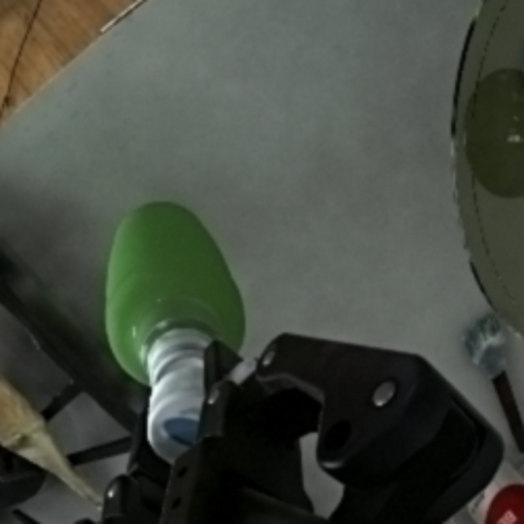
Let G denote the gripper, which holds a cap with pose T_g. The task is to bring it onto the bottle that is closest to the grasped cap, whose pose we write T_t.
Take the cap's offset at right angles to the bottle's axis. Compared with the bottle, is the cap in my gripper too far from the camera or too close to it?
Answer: It's too close to the camera.

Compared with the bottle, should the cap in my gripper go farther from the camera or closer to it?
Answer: It should go farther from the camera.

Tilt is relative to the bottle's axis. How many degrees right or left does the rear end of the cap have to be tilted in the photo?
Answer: 6° right.
